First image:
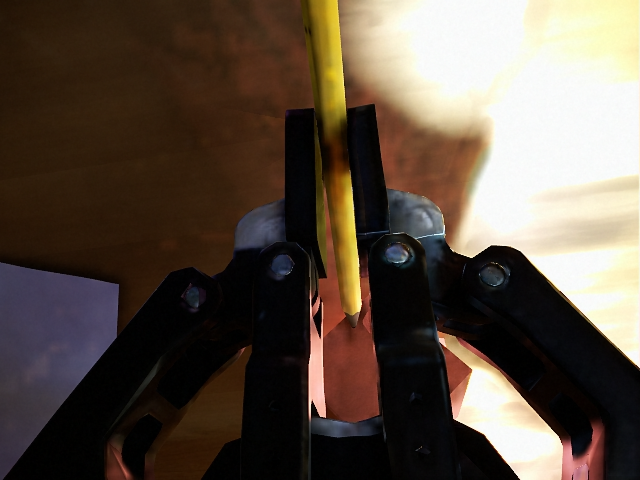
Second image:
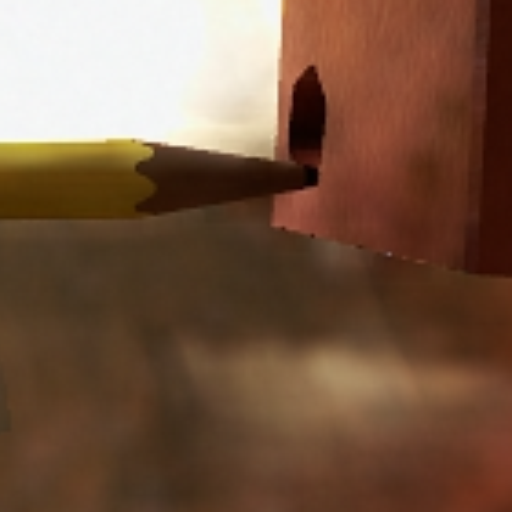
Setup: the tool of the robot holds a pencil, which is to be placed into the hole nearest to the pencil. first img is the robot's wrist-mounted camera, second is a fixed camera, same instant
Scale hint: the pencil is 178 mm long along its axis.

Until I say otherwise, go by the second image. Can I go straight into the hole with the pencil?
No. Tilt the pencil's tail end 3° up in the image and 3° towards the camera, pivoting on its leading end. Move the pencil 5 mm up in the image and 9 mm away from the camera. Then guide it straight in.
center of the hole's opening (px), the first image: (377, 321)
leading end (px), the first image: (353, 326)
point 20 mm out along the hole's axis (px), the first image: (376, 298)
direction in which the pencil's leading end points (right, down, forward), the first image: [0.10, 0.59, 0.80]
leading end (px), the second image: (320, 176)
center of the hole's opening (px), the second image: (306, 125)
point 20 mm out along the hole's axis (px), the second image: (100, 119)
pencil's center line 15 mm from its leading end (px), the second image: (153, 178)
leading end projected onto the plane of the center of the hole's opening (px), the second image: (333, 177)
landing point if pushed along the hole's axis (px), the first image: (353, 327)
